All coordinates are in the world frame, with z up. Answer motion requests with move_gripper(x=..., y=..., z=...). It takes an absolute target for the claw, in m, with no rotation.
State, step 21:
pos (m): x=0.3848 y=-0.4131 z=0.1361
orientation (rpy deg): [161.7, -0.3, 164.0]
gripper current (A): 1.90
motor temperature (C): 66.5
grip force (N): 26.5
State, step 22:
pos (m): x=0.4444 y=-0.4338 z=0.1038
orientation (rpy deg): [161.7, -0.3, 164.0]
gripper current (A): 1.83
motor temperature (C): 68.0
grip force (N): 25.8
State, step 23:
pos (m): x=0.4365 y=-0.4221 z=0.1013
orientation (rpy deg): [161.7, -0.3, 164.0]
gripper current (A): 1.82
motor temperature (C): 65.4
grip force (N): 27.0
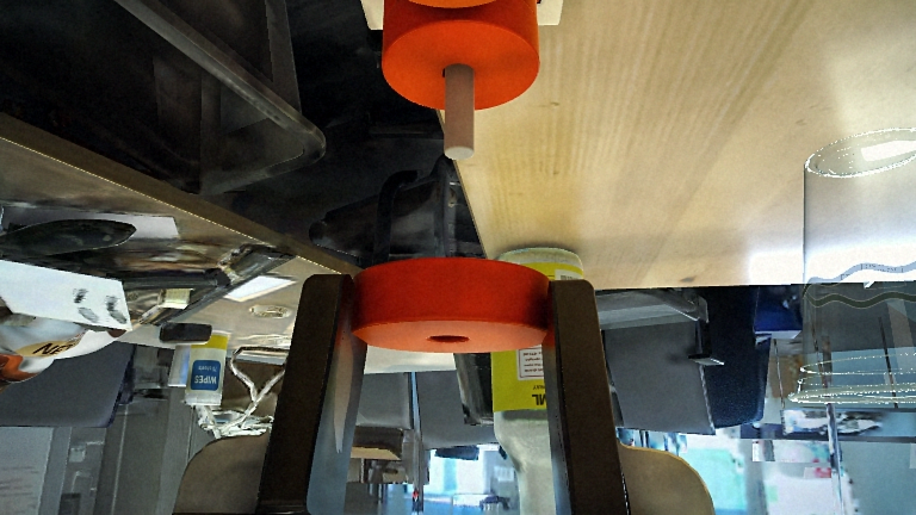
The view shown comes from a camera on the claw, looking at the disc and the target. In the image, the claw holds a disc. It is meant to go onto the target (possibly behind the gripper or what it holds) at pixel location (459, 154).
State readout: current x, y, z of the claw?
x=0.4365 y=-0.4221 z=0.1013

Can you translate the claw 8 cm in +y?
move_gripper(x=0.4365, y=-0.3421, z=0.1013)

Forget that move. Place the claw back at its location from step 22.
move_gripper(x=0.4444, y=-0.4338, z=0.1038)
